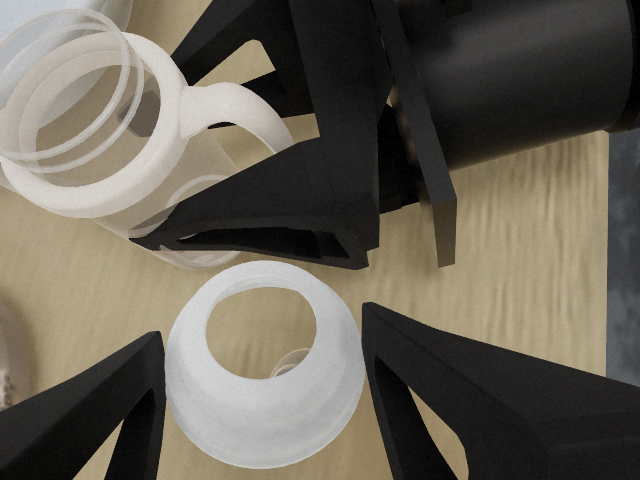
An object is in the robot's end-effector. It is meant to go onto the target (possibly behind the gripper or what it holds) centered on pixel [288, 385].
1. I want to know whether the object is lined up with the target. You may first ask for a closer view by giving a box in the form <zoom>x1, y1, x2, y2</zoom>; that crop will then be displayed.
<zoom>60, 180, 360, 480</zoom>
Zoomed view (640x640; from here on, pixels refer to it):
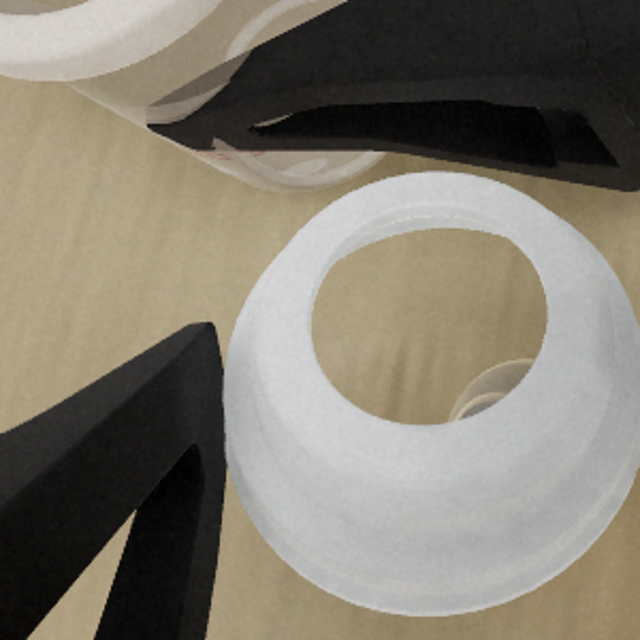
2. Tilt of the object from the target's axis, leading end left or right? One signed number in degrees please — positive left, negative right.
12
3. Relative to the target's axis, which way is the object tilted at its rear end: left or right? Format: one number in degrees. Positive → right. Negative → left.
12
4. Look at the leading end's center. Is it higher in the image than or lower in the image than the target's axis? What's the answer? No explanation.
Higher
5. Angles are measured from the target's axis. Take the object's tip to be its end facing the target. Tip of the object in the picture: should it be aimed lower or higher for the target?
higher
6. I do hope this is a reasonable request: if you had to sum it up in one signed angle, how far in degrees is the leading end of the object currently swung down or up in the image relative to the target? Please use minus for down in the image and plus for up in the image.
-17°
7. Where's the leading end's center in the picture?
(440, 391)
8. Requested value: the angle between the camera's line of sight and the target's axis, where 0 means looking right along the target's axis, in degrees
14°
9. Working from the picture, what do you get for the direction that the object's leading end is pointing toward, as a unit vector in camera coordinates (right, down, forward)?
[-0.04, 0.57, 0.82]
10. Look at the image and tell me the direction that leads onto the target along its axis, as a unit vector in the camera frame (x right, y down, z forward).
[0.18, 0.30, 0.94]
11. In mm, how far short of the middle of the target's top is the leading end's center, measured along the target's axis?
Hard to tell when looking along the axis: about 0 to 16 mm. A side view would help.
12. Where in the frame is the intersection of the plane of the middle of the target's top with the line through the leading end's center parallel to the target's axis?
(467, 397)
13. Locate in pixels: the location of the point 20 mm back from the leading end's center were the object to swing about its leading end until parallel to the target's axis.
(388, 379)
